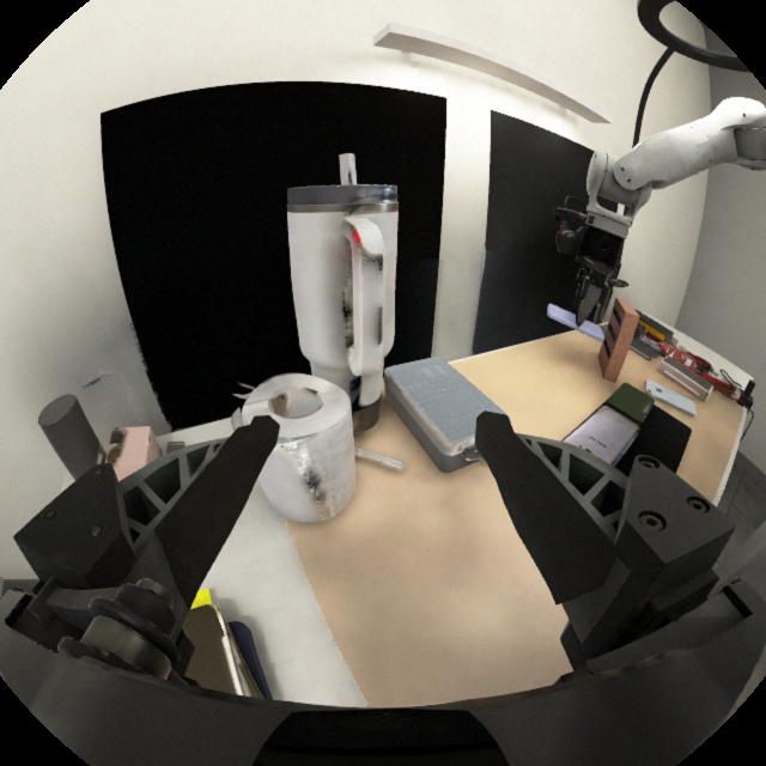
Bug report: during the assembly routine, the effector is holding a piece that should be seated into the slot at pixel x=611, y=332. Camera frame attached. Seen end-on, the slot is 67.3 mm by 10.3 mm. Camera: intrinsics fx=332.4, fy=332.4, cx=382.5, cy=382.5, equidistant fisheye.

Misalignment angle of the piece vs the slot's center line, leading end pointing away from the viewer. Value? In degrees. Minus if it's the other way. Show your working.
If it were straight, the piece would be seen about 77° from end-on
It's seen about 74° from end-on
Its tail end leans 77 - 74 = 3° toward the viewer, so its leading end points away from the viewer
Answer: 3
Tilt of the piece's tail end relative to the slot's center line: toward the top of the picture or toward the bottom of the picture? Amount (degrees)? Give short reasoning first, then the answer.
Leading end at (602, 334)
50 mm back along its center line: (579, 323)
If it were straight, that would be at (577, 327)
The difference has a component of 4.5 px toward the top of the picture
At about 0.55 px/mm, that's 4.5 / 0.55 = 8.2 mm
Its tail end leans asin(8.2 / 50) = 9° that way, so its leading end points toward the bottom of the picture
Answer: Up, 9°
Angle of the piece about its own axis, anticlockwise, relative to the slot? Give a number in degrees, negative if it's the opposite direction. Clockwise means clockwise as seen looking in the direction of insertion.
1
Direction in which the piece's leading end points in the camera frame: [0.88, 0.40, -0.27]
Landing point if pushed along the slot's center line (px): (609, 337)
